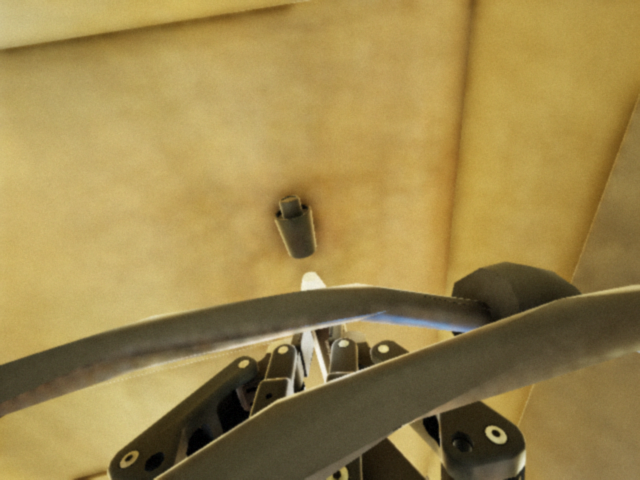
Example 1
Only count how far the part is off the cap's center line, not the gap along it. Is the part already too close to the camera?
Yes
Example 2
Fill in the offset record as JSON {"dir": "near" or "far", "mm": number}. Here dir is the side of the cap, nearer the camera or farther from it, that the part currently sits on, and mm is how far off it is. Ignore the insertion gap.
{"dir": "near", "mm": 8.6}
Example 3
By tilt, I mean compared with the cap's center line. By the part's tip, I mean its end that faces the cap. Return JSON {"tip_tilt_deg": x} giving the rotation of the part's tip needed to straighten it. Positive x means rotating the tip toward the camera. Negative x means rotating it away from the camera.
{"tip_tilt_deg": -5}
